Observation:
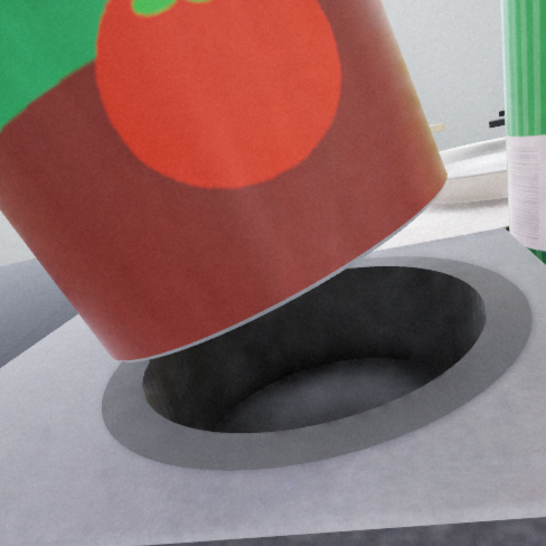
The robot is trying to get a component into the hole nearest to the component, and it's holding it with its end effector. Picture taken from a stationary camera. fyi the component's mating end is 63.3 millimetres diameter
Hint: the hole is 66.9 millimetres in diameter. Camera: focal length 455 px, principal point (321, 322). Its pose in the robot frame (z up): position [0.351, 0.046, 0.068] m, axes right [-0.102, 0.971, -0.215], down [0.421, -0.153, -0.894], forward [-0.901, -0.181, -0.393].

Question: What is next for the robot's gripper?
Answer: Tilt the component's top 14 deg to the right and 3 deg nearer to the camera, pivoting on its bottom. Move the component 3.0 mm to the right and 4.2 mm further from the camera. Then push it straight in.
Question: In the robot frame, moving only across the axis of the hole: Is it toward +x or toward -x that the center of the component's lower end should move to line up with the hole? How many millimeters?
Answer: 4.8 mm -x
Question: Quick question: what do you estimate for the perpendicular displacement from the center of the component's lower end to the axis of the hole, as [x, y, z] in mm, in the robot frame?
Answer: [-4.8, 1.9, 0.0]
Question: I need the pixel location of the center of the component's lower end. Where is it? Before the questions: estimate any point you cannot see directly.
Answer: (275, 255)
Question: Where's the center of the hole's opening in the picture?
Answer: (310, 325)
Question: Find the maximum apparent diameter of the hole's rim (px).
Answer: 352
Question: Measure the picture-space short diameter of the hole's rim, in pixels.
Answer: 146
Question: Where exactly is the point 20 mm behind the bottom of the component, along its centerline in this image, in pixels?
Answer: (216, 147)
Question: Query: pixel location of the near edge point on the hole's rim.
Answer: (338, 419)
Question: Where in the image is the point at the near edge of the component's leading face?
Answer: (280, 308)
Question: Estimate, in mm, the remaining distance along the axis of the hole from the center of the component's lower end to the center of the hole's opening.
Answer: 16.6 mm
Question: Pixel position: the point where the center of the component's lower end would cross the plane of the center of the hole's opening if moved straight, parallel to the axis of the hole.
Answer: (297, 337)
